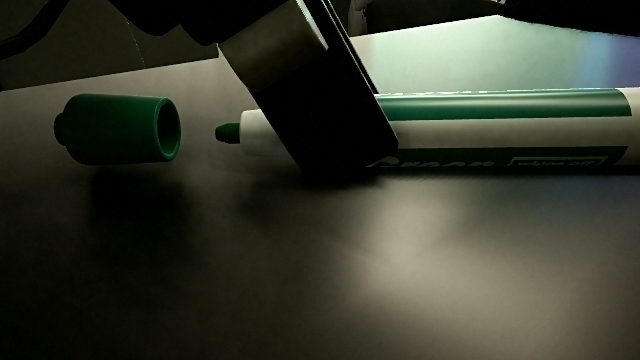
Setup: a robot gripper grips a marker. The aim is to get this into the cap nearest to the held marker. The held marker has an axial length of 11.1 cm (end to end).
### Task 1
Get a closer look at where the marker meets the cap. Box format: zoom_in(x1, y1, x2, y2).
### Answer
zoom_in(140, 40, 310, 210)
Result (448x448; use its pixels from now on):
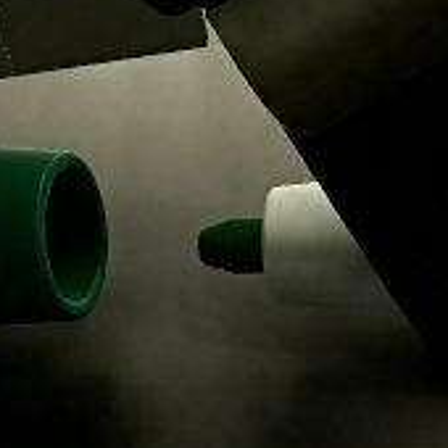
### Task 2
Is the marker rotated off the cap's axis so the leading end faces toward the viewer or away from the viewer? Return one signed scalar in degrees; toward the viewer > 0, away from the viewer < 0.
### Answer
+1
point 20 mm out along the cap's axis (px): [287, 233]
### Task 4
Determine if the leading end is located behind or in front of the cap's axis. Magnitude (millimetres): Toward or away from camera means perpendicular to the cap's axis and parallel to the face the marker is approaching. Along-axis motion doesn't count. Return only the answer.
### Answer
3 mm behind
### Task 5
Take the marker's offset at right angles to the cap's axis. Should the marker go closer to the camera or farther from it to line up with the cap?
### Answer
Closer
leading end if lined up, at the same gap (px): [190, 234]
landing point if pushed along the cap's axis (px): [90, 247]
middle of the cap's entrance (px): [76, 235]
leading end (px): [201, 246]
